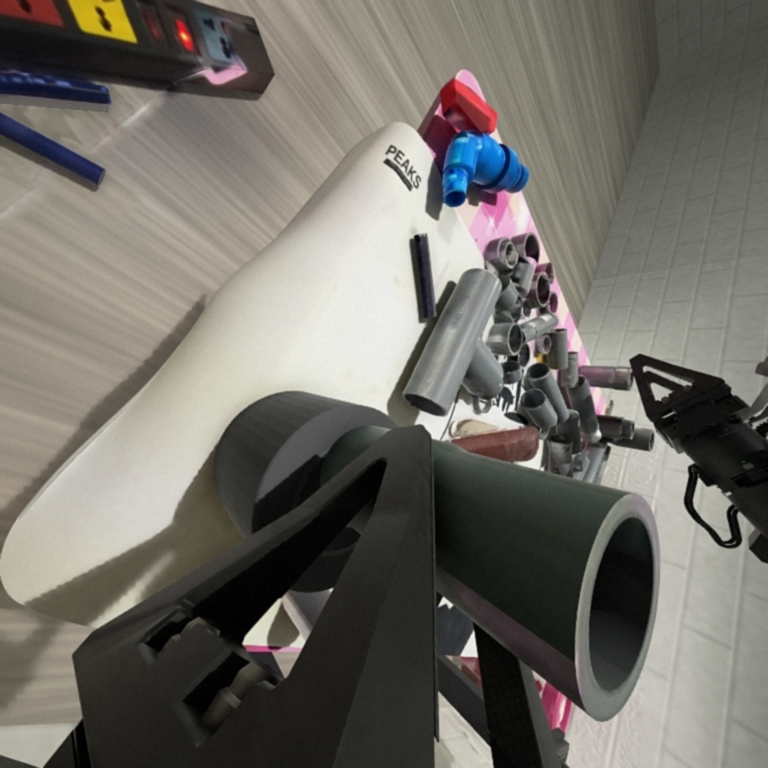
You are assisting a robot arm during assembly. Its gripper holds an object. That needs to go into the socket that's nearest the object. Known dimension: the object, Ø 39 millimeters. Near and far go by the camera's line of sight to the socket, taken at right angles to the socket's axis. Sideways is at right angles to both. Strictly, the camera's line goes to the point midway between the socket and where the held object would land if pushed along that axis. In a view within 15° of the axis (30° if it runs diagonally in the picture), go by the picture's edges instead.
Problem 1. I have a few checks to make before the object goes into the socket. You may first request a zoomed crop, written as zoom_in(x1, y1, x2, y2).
zoom_in(150, 298, 620, 768)
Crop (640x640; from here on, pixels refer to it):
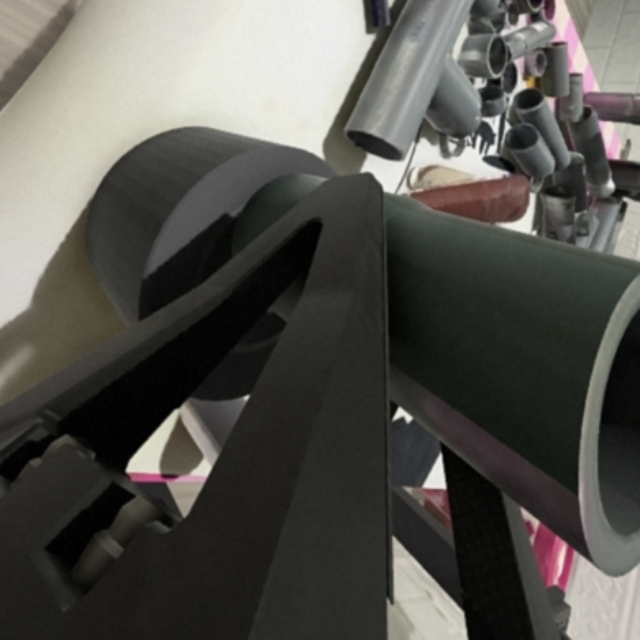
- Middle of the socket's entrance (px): [269, 270]
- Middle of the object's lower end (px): [292, 236]
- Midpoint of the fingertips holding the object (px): [401, 242]
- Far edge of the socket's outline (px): [314, 294]
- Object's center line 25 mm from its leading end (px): [341, 260]
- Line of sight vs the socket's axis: 42°
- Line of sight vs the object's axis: 34°
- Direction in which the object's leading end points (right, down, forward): [-0.55, 0.00, 0.83]
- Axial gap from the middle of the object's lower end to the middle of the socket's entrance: 2.7 mm
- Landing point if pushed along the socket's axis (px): [286, 233]
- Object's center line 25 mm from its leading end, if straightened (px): [350, 265]

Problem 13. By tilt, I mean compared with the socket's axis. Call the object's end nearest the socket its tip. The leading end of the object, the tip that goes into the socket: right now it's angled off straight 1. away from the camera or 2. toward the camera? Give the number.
1

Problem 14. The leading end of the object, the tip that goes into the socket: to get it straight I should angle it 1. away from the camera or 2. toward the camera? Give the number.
2
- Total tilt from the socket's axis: 9°
